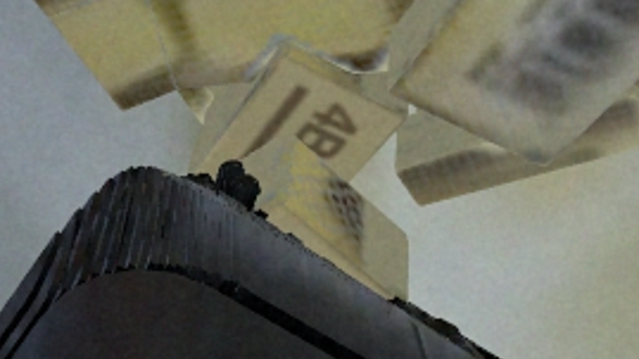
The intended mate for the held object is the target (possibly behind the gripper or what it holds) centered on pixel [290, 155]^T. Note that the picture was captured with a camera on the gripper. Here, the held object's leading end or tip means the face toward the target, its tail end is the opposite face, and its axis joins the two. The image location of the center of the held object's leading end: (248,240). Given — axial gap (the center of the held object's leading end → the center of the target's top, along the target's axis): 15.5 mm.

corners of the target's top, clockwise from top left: (281,52), (413,117), (298,242), (180,188)
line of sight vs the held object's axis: 49°
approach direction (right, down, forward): [0.14, -0.70, 0.70]
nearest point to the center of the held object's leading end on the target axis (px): (278,245)
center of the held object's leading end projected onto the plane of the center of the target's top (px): (262,150)
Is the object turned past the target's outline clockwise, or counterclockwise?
clockwise
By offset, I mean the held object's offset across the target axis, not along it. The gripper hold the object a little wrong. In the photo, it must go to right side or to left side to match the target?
Right side
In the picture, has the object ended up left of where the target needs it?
Yes
